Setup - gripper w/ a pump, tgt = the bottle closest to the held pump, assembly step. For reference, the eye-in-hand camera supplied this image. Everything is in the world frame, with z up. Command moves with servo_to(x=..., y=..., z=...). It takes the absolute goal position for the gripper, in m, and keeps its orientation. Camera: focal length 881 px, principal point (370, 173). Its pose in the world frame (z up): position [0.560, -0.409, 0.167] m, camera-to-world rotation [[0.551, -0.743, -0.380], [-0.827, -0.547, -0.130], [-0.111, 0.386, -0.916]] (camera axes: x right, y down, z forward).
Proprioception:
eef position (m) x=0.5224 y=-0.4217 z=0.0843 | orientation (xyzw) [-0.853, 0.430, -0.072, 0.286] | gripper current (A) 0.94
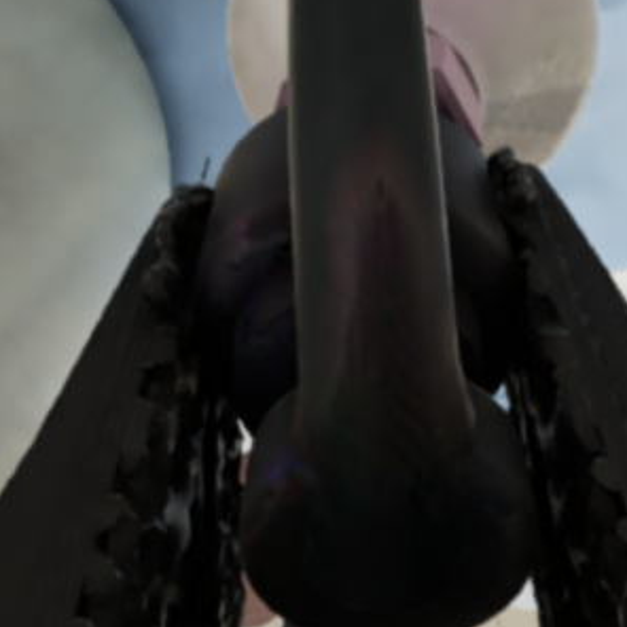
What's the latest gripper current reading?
0.94 A

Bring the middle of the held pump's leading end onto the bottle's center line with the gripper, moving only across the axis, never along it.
servo_to(x=0.5256, y=-0.4197, z=0.0843)
